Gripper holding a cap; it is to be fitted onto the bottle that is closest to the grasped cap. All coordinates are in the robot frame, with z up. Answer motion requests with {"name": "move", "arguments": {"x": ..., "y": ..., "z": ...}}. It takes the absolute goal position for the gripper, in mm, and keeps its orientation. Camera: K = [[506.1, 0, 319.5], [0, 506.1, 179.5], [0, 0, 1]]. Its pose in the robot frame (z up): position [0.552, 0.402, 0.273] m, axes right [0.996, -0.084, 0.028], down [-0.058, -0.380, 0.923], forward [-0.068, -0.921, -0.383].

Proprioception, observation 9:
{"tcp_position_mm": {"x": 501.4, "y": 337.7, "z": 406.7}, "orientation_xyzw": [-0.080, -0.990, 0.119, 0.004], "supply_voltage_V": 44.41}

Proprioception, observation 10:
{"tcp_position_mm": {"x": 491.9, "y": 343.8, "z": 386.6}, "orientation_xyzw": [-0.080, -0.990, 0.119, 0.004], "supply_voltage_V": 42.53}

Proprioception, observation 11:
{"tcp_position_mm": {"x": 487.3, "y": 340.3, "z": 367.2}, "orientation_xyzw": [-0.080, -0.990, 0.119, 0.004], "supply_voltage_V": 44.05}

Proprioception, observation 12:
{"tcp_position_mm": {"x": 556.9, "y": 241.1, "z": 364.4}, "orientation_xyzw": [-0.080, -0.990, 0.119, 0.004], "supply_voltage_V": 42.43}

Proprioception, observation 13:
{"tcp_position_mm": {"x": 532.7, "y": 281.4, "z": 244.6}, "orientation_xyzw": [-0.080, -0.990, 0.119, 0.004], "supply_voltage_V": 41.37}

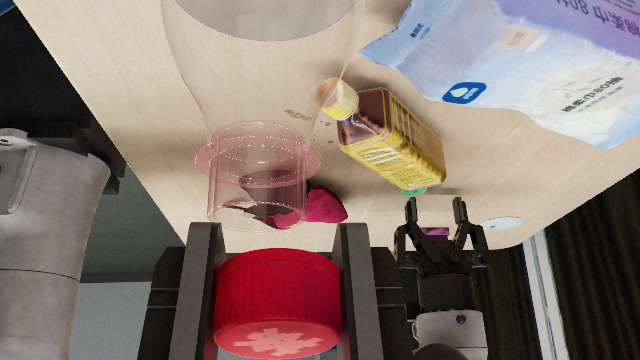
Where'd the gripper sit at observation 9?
{"x": 501.4, "y": 337.7, "z": 406.7}
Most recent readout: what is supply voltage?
41.37 V
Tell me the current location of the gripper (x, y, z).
{"x": 532.7, "y": 281.4, "z": 244.6}
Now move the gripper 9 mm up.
{"name": "move", "arguments": {"x": 532.7, "y": 281.4, "z": 253.6}}
